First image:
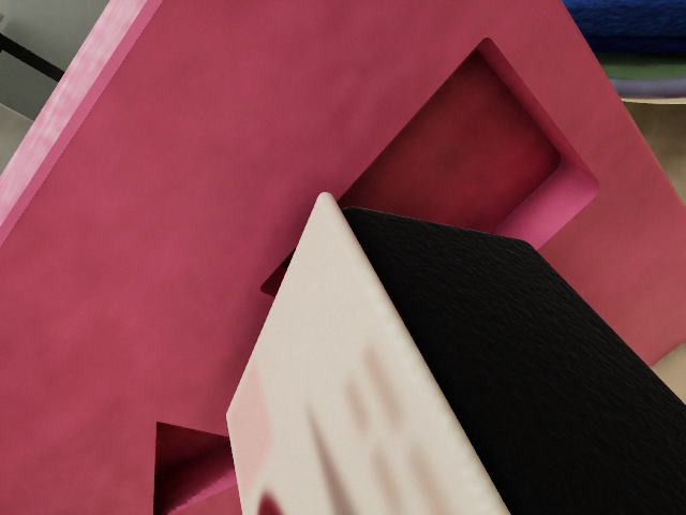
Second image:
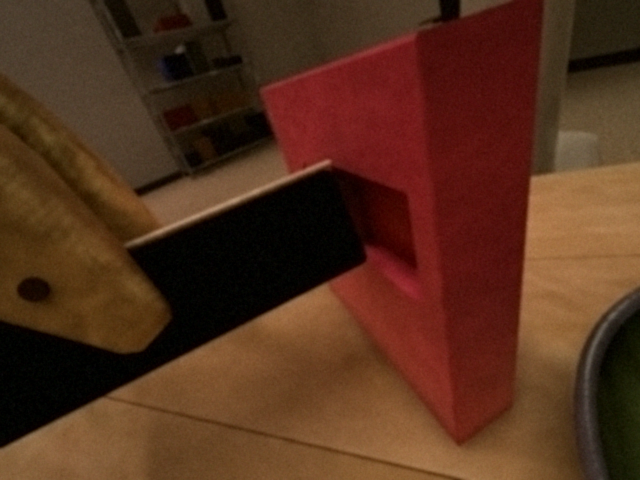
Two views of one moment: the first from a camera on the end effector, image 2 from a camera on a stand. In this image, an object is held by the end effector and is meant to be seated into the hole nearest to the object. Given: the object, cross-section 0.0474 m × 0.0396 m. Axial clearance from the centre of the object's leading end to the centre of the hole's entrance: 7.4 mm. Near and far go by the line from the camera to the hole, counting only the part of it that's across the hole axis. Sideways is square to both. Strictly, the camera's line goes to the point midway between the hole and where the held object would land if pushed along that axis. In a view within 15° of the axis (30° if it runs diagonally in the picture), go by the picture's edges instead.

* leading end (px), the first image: (370, 325)
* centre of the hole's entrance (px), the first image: (443, 235)
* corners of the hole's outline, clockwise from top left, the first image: (487, 34), (605, 187), (415, 360), (257, 289)
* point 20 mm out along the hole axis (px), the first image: (504, 311)
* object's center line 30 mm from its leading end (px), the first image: (451, 489)
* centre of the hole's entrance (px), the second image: (372, 228)
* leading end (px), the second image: (333, 212)
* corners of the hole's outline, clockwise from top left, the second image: (330, 165), (406, 192), (423, 306), (353, 248)
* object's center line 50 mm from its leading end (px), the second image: (223, 263)
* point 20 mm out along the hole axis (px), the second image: (327, 250)
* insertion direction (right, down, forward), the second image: [0.88, -0.42, 0.21]
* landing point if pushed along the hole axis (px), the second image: (347, 206)
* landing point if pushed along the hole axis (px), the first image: (356, 297)
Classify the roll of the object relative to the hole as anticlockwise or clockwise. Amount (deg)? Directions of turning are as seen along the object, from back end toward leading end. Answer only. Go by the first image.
anticlockwise, 21°
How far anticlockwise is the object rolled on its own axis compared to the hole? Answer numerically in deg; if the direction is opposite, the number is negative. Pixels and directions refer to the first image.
+21
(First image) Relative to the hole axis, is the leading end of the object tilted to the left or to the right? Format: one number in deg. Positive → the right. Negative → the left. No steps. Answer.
+1
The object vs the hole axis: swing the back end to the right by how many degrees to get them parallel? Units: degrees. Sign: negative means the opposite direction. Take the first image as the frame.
+1
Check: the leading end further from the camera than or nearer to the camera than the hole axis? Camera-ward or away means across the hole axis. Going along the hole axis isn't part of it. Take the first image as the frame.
further
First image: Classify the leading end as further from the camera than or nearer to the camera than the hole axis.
further
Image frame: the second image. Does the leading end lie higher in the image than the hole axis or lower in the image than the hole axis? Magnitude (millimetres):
higher, 12.9 mm
